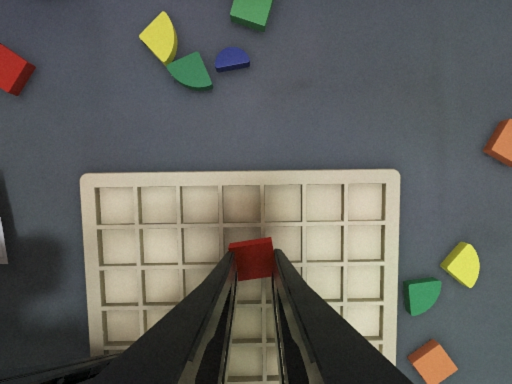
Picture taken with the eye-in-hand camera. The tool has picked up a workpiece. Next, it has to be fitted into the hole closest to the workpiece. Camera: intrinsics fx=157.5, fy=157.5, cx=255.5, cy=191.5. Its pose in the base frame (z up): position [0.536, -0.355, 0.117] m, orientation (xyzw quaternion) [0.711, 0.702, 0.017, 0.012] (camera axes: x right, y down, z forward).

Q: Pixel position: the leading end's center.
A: [253, 256]
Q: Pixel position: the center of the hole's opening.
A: [242, 245]
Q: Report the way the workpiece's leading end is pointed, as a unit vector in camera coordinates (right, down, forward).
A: [0.00, -0.33, 0.94]
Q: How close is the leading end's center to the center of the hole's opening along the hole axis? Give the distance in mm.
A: 16.3 mm
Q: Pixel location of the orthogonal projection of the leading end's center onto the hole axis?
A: [240, 255]
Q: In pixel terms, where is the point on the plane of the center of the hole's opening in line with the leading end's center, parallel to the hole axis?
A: [254, 246]
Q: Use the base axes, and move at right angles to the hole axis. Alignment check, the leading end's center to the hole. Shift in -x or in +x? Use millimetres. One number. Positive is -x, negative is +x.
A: +0.7
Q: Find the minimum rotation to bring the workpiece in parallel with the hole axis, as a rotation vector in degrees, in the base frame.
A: [0, -17, 0]
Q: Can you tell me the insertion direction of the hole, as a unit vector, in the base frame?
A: [0.00, 0.00, -1.00]
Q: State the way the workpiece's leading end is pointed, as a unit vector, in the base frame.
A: [-0.29, 0.01, -0.96]
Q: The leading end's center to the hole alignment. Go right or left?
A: Left
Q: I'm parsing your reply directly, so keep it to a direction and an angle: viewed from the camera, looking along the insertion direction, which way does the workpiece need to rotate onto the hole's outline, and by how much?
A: clockwise 10°
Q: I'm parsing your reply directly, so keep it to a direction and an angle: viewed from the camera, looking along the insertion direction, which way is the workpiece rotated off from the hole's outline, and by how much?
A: counterclockwise 10°
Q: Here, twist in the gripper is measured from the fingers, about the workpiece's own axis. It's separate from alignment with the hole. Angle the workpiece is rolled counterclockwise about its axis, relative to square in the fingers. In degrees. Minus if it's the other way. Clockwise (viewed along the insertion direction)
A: +11
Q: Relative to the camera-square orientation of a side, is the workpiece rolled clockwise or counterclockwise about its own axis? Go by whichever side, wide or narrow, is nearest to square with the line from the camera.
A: Counterclockwise
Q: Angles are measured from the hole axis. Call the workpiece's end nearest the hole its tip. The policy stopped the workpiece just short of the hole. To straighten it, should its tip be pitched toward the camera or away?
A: Its tip should be pitched away from the camera.
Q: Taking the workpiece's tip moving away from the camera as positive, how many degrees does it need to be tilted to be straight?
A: 17°
